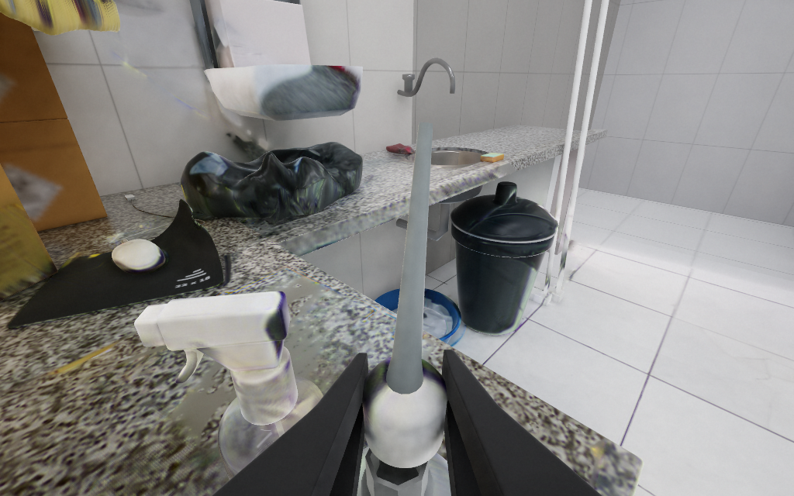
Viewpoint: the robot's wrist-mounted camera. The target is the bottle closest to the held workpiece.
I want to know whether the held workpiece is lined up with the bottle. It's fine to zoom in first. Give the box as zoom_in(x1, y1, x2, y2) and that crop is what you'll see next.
zoom_in(200, 146, 550, 496)
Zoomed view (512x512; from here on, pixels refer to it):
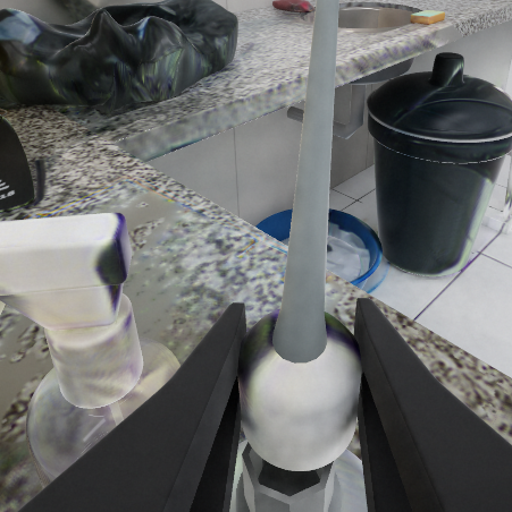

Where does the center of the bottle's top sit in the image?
(288, 453)

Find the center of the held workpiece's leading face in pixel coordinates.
(298, 410)

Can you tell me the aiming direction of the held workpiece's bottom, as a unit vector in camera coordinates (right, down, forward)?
[0.00, 0.86, 0.50]

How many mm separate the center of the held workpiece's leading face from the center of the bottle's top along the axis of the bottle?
6 mm

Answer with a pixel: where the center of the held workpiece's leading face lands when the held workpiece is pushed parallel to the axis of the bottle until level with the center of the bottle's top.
(298, 429)

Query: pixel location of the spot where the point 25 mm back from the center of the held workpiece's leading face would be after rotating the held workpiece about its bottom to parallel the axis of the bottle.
(299, 326)

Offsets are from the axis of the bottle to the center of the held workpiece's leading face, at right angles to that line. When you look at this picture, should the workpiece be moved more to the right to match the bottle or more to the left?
left

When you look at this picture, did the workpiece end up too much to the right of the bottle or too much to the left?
right

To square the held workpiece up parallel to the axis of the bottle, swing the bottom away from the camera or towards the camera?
towards

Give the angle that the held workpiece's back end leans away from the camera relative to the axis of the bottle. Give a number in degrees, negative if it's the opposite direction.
-4

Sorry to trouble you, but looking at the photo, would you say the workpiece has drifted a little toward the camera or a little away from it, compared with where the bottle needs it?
away

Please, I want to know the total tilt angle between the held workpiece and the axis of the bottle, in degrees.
4
